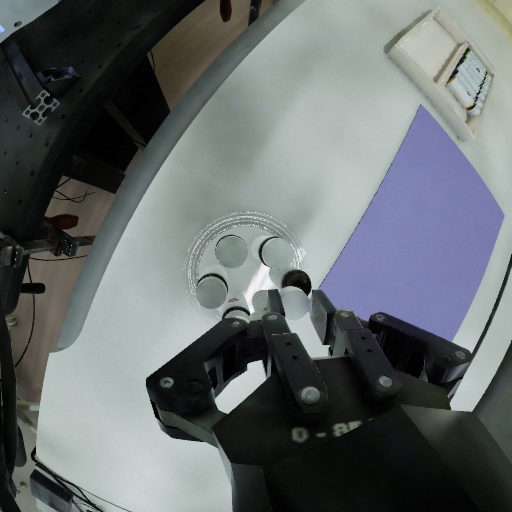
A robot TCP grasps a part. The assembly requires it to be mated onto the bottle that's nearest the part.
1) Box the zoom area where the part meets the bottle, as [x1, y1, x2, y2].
[240, 240, 340, 340]
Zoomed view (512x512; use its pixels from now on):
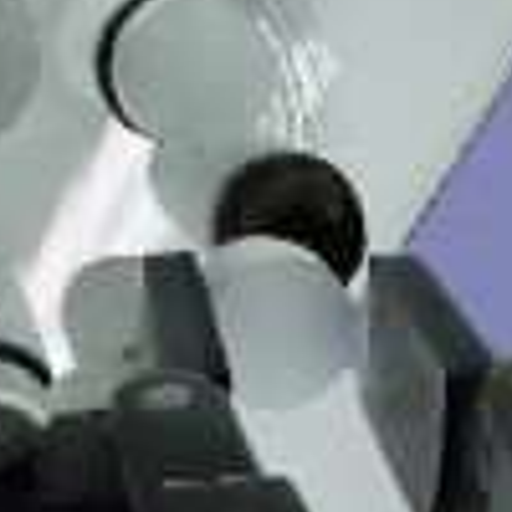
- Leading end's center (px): (253, 309)
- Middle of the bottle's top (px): (307, 243)
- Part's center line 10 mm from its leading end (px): (273, 328)
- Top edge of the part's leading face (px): (255, 236)
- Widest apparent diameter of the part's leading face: 149 px
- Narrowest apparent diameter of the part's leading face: 137 px
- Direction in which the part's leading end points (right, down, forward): [-0.12, -0.09, 0.99]
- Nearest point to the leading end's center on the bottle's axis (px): (324, 254)

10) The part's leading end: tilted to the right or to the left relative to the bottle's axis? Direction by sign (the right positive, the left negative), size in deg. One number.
0

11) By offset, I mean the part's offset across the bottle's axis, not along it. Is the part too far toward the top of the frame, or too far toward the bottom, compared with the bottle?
Too far toward the bottom

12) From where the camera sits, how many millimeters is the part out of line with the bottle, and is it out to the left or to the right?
10.0 mm, to the left
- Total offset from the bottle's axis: 0.0124 m
